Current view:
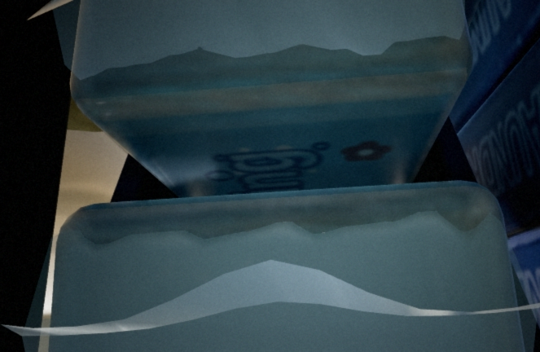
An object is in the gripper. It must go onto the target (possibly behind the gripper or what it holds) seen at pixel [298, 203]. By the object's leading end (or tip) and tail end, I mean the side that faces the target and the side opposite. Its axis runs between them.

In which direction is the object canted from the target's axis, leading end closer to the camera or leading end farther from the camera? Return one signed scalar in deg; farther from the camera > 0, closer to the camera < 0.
-6

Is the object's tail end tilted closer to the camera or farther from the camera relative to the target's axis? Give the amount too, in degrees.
Farther, 6°

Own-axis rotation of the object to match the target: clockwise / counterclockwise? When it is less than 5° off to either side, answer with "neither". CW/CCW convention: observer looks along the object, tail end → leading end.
neither

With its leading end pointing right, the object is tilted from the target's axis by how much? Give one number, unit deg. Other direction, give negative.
0

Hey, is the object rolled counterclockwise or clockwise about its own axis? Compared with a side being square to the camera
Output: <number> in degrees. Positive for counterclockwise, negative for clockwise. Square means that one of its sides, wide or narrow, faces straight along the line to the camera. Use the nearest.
+3

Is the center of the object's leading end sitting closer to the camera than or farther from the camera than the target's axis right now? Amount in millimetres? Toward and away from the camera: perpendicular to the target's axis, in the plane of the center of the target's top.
Farther, 1 mm
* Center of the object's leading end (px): (298, 231)
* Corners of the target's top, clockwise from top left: (69, 111), (473, 78), (385, 238), (234, 249)
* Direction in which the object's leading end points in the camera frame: [-0.06, -0.97, 0.23]
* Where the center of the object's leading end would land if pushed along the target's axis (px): (297, 204)
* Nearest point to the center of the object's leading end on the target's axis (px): (300, 231)
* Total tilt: 6°
